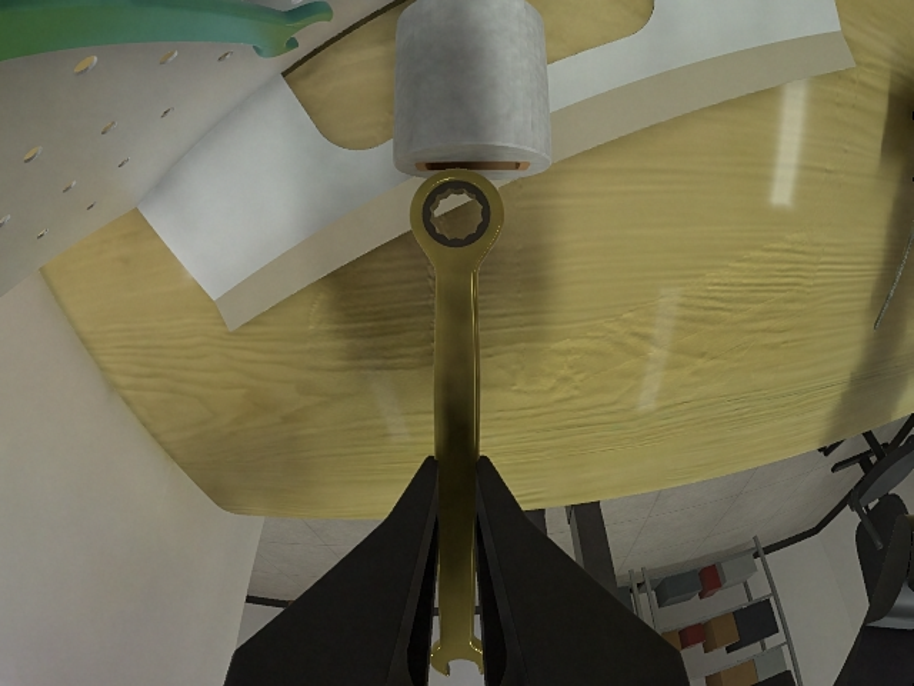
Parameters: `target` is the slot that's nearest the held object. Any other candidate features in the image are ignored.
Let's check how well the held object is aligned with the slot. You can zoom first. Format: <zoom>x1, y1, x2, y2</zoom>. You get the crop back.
<zoom>220, 70, 610, 460</zoom>
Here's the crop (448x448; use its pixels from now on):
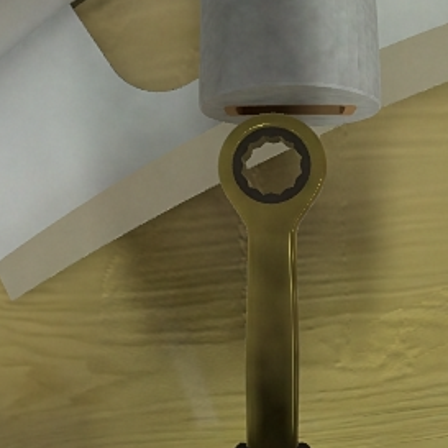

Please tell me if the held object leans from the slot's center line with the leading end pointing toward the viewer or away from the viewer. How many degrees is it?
away, 1°

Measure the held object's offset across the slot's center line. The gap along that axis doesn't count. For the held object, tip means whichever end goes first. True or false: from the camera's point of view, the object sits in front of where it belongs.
True

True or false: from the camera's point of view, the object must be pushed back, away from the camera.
True
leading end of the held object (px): x=272, y=115
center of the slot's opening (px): x=290, y=109
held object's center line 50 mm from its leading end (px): x=272, y=357
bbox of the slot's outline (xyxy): [233, 105, 346, 115]
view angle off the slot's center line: 76°
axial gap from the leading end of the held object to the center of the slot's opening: 1.7 mm
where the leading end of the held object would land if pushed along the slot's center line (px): x=272, y=107
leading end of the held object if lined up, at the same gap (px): x=290, y=117
